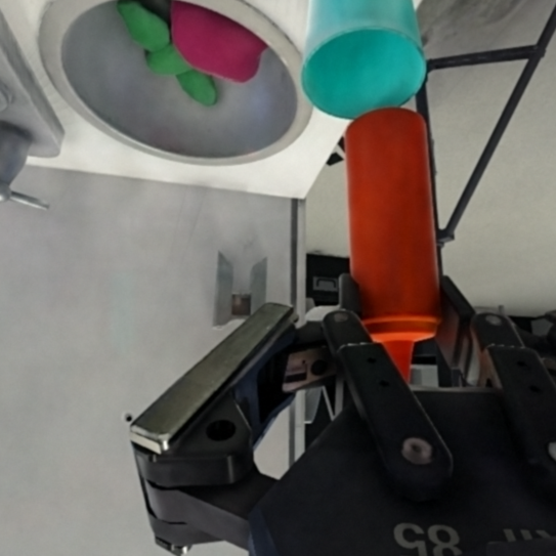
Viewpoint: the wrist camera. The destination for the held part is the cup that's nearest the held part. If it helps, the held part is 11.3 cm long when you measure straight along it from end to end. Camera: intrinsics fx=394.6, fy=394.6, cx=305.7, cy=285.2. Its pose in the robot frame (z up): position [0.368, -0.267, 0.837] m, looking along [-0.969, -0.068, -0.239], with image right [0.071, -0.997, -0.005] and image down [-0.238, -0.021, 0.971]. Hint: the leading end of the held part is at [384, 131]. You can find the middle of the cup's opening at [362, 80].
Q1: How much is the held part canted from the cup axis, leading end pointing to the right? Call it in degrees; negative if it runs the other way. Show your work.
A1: Leading end at [384, 131]
50 mm back along its center line: [390, 237]
If it were straight, that would be at [389, 236]
The difference has a component of 1.4 px to the right
At about 2.45 px/mm, that's 1.4 / 2.45 = 0.6 mm
Its tail end leans asin(0.6 / 50) = 1° that way, so its leading end points to the left
=> -1
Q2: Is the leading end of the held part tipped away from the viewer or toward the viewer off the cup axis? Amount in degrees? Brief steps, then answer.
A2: Leading end at [384, 131]
50 mm back along its center line: [390, 237]
If it were straight, that would be at [389, 236]
The difference has a component of 0.4 px away from the viewer
At about 0.84 px/mm, that's 0.4 / 0.84 = 0.5 mm
Its tail end leans asin(0.5 / 50) = 1° that way, so its leading end points toward the viewer
=> Toward, 1°
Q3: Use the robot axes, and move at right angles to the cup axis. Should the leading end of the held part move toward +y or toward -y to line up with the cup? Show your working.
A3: Move to the right ≈ -8.2 mm, along [0.26, -0.97, 0.00]
Move away from the viewer ≈ -25.6 mm, along [-0.97, -0.26, 0.00]
y: -8.2 × -0.97 + -25.6 × -0.26 = 14.6 mm
=> +y
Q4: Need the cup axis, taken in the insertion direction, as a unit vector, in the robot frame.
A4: [0.00, 0.00, -1.00]
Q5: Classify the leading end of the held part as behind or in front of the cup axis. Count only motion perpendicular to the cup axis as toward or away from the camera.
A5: Behind
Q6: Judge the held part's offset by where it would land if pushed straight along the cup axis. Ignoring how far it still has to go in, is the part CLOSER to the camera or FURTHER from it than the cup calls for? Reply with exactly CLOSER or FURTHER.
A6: FURTHER
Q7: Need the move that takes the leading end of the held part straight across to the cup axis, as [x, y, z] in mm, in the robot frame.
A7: [22.6, 14.6, 0.0]
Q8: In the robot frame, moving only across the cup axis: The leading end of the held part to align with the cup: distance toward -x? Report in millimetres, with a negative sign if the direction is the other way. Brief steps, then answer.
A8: Move to the right ≈ -8.2 mm, along [0.26, -0.97, 0.00]
Move away from the viewer ≈ -25.6 mm, along [-0.97, -0.26, 0.00]
x: -8.2 × 0.26 + -25.6 × -0.97 = 22.7 mm
=> -22.7
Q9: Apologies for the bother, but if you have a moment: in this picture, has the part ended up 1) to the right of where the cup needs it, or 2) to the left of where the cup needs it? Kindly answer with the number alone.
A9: 1
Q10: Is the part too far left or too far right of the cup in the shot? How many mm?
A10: Right, 8.2 mm
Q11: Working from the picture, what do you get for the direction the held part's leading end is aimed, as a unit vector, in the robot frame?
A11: [0.01, 0.01, -1.00]
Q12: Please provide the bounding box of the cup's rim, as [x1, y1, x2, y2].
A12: [303, 30, 422, 118]
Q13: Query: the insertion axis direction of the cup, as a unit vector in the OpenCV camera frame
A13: [0.00, -0.97, 0.24]
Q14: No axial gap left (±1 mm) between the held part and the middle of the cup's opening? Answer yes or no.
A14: No
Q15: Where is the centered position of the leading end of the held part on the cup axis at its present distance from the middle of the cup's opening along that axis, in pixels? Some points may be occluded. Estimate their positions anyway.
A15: [362, 94]
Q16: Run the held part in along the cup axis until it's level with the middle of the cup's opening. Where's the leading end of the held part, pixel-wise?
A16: [383, 119]
